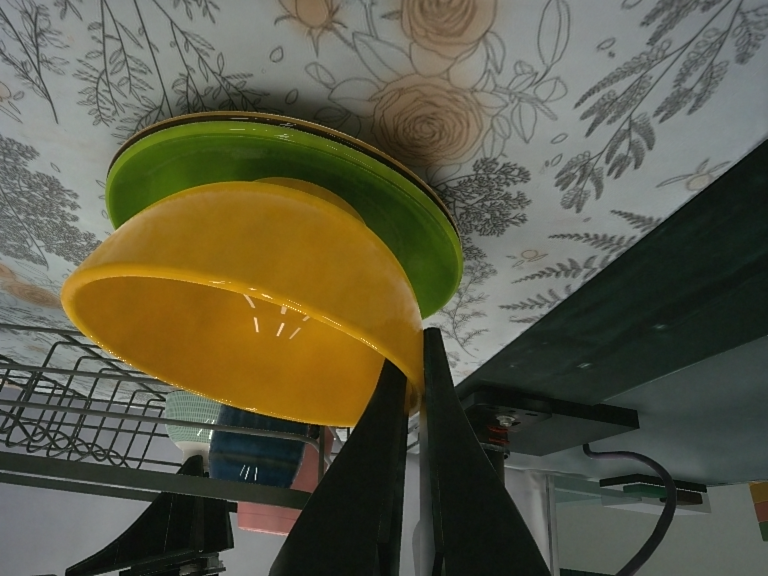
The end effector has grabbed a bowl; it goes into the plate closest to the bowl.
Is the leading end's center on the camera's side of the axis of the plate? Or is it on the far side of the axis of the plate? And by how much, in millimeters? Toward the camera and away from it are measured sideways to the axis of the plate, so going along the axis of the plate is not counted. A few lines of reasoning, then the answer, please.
Leading end at (303, 225), plate at (288, 262)
Gap along the axis ≈ 2.2 mm
Pushed straight in, it lands at (304, 221)
Its miss has a component of 43.3 px towards the camera
Scale that way ≈ 1.29 px/mm
Offset = 43.3 / 1.29 = 33.6 mm
So: camera's side, 33.6 mm
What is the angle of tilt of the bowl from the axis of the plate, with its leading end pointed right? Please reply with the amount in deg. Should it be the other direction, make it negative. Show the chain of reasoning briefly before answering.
Leading end at (303, 225)
50 mm back along its center line: (260, 343)
If it were straight, that would be at (273, 347)
The difference has a component of 13.5 px left
At about 3.12 px/mm, that's 13.5 / 3.12 = 4.3 mm
Its back end leans asin(4.3 / 50) = 5° that way, so its leading end points right
So: 5
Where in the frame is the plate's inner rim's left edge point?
(116, 218)
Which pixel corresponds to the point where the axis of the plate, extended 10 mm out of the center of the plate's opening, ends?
(283, 281)
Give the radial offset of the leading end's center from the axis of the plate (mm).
33.5 mm
